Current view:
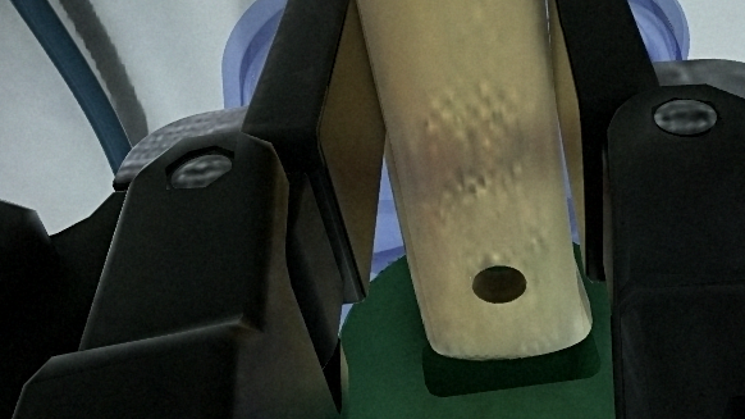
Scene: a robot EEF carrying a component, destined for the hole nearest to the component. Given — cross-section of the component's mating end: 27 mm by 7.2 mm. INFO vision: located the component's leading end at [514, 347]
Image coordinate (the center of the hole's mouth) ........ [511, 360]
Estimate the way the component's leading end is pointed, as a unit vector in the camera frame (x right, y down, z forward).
[0.13, 0.74, 0.66]
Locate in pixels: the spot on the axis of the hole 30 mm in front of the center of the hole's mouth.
[529, 248]
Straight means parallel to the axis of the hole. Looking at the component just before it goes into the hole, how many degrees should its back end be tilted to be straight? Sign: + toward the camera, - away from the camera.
+4.5°
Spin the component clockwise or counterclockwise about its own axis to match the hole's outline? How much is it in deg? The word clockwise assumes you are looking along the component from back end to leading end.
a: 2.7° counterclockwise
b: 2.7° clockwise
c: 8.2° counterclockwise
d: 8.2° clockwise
c
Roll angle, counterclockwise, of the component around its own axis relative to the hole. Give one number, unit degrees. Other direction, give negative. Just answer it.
-8.2
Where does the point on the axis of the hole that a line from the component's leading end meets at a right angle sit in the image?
[513, 349]
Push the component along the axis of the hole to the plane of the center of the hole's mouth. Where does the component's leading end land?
[512, 357]
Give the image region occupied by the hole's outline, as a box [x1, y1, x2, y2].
[419, 324, 605, 399]
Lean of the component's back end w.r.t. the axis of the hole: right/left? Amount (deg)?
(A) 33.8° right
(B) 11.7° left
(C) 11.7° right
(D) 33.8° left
B
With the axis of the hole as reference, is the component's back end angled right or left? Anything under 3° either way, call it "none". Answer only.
Left
